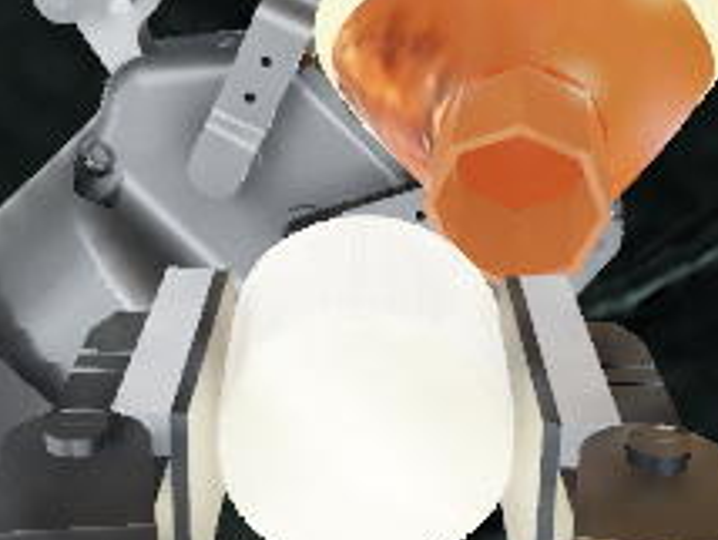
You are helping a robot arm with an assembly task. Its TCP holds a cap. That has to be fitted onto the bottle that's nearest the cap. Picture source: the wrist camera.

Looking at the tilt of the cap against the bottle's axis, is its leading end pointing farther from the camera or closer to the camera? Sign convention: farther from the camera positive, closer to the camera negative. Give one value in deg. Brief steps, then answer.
If it were straight, the cap would be seen about 33° from end-on
It's seen about 26° from end-on
Its tail end leans 33 - 26 = 7° closer to the camera, so its leading end points farther from the camera
=> 7
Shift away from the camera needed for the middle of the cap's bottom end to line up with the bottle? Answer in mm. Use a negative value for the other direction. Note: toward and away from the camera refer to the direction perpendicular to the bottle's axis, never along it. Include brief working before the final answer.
Leading end at (368, 338), bottle at (516, 210)
Gap along the axis ≈ 31.1 mm
Pushed straight on, it lands at (396, 216)
Its miss has a component of 22.8 px farther from the camera
Scale that way ≈ 6.74 px/mm
Offset = 22.8 / 6.74 = 3.4 mm
=> -3.4
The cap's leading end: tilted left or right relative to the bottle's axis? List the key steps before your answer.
Leading end at (368, 338)
20 mm back along its center line: (366, 425)
If it were straight, that would be at (344, 441)
The difference has a component of 20.1 px right
At about 9.84 px/mm, that's 20.1 / 9.84 = 2.0 mm
Its tail end leans asin(2.0 / 20) = 6° that way, so its leading end points left
=> left
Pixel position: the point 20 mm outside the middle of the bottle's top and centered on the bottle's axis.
(510, 286)
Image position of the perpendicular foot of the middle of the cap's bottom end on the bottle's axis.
(507, 334)
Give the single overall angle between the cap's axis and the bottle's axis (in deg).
9 deg
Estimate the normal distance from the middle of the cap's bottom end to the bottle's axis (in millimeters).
15.8 mm
